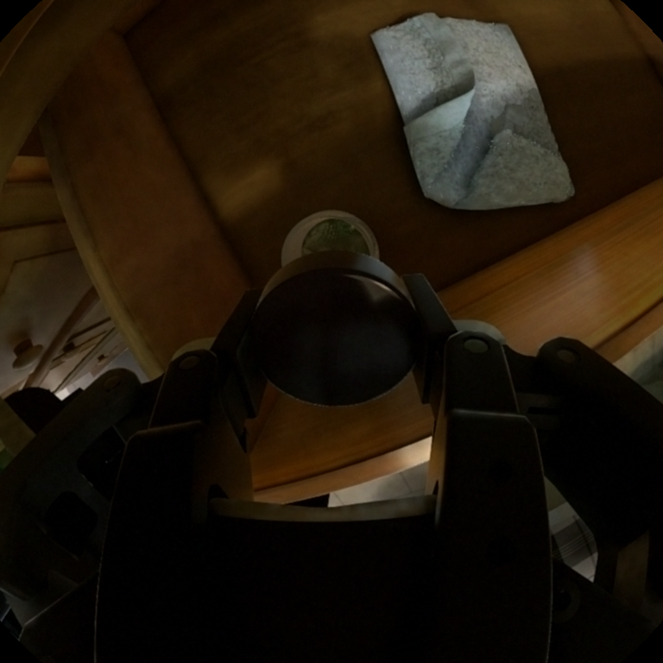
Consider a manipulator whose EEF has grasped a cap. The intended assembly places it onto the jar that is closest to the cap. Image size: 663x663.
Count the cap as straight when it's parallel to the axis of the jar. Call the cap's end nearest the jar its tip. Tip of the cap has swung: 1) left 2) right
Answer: 1
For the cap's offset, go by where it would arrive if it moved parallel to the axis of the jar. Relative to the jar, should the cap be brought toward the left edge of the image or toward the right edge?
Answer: It should be brought toward the left edge.
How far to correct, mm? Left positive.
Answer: 7.0 mm
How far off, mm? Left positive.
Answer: -7.0 mm
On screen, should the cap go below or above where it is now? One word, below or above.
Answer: above
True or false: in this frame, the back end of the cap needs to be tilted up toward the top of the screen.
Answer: True
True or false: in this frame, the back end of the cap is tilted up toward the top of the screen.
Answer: False
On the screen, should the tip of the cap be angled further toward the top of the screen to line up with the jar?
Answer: No
